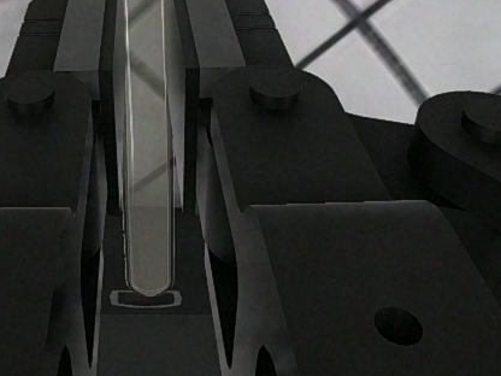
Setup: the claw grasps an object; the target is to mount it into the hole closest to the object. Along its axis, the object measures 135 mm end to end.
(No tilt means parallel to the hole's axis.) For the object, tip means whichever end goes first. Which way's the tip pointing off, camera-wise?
Away from the camera.
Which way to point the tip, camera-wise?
Toward the camera.
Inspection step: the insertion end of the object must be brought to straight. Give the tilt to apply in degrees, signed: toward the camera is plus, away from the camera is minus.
5°
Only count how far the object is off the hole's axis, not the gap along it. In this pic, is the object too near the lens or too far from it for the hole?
Too near
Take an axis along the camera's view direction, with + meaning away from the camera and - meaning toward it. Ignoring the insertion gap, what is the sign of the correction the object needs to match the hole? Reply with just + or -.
+
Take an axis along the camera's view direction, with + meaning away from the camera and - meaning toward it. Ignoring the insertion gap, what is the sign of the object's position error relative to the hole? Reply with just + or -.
-
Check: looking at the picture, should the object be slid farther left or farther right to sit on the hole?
Farther left
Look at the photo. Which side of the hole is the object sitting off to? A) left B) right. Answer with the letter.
B
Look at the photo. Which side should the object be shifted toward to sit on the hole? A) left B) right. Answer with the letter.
A
